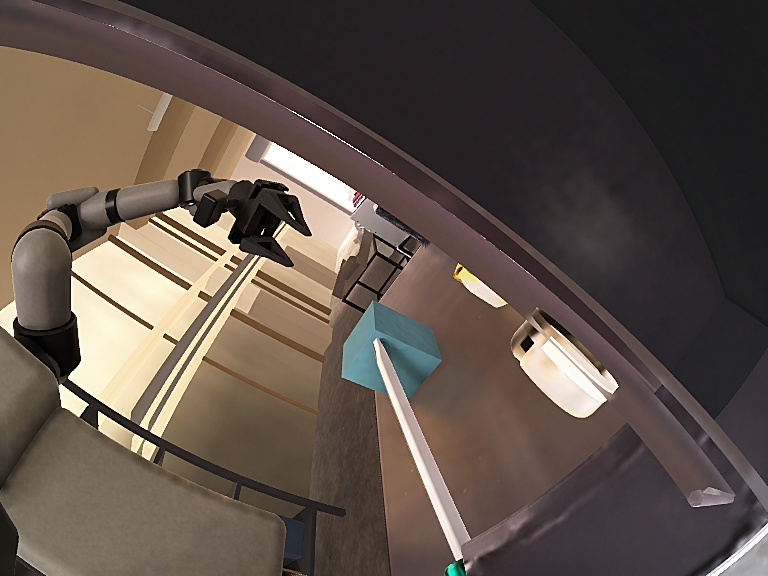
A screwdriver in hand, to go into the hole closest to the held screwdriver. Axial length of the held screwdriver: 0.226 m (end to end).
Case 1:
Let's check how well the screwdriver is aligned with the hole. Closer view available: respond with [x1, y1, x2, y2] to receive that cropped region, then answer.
[330, 290, 430, 390]
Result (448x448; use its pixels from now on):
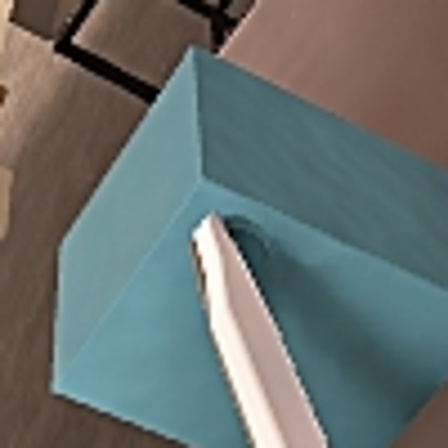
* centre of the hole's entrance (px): (230, 257)
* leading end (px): (201, 227)
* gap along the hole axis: 4.8 mm
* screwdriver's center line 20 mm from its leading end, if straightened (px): (208, 323)
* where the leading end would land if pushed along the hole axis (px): (200, 207)
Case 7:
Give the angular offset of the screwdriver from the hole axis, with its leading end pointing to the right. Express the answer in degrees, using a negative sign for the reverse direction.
-9
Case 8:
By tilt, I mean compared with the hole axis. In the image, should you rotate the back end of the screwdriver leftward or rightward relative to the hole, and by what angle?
Leftward, 9°
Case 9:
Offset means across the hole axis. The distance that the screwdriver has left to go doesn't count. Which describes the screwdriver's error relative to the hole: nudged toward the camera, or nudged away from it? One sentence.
It's nudged toward the camera.
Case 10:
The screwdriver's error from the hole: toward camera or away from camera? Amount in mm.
Toward camera, 8.9 mm.
